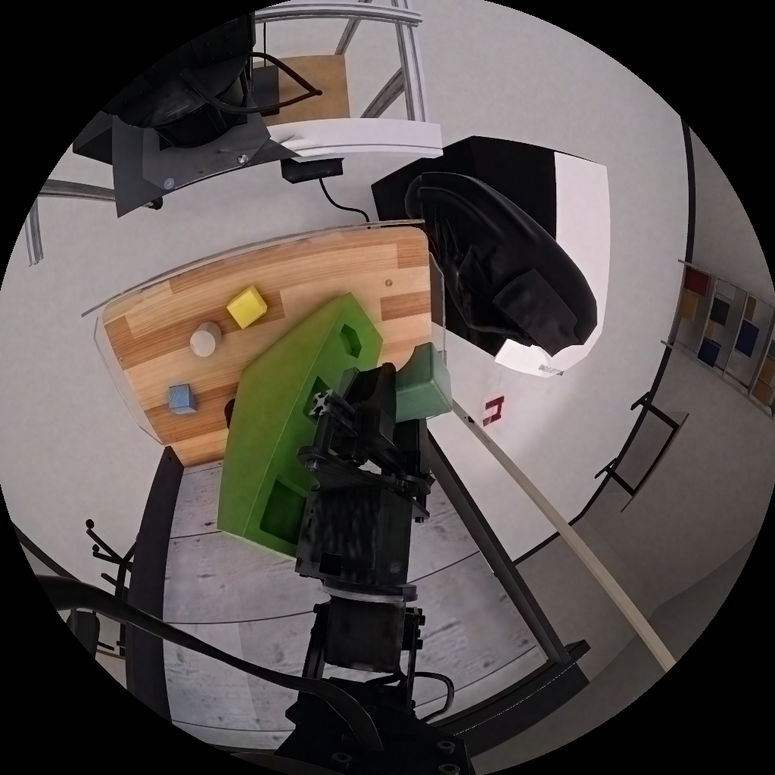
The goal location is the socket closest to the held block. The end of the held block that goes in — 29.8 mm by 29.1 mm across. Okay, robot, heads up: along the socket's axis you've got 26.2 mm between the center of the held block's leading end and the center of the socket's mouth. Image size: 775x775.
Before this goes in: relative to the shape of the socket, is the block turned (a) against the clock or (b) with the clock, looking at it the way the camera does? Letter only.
a
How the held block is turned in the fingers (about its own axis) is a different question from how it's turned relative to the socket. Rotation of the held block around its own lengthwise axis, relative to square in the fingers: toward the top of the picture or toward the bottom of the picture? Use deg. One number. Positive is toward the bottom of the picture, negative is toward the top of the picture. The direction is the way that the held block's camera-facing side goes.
0
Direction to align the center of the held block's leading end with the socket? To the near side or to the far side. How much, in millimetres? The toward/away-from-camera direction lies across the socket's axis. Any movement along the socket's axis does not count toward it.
5 mm to the far side
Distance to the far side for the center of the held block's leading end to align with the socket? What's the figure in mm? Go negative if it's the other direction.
5
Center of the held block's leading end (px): (351, 401)
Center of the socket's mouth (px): (325, 408)
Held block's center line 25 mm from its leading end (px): (385, 391)
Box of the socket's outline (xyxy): [301, 375, 345, 441]
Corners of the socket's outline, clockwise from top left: (317, 375), (345, 404), (333, 441), (301, 412)
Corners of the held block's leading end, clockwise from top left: (341, 370), (366, 396), (360, 431), (332, 407)
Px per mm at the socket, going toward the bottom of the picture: 1.4
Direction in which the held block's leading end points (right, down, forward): [-0.87, 0.25, 0.43]
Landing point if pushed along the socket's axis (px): (321, 409)
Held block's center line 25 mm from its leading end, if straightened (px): (384, 392)
